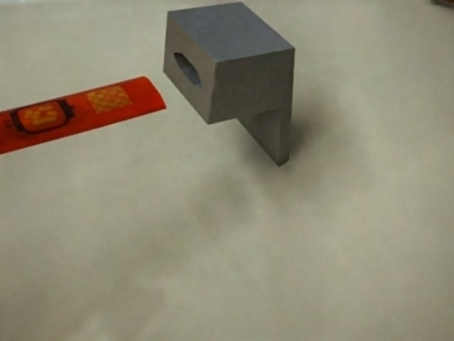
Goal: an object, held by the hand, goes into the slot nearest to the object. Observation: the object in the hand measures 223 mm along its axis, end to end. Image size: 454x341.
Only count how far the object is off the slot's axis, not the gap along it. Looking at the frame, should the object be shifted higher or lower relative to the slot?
Higher

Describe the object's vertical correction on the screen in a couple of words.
Move it up

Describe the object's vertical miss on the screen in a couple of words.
Too far down

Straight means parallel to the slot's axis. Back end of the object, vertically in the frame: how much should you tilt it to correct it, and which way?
3°, up

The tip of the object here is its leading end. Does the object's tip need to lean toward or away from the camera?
It needs to lean away from the camera.

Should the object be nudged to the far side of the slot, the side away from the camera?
No
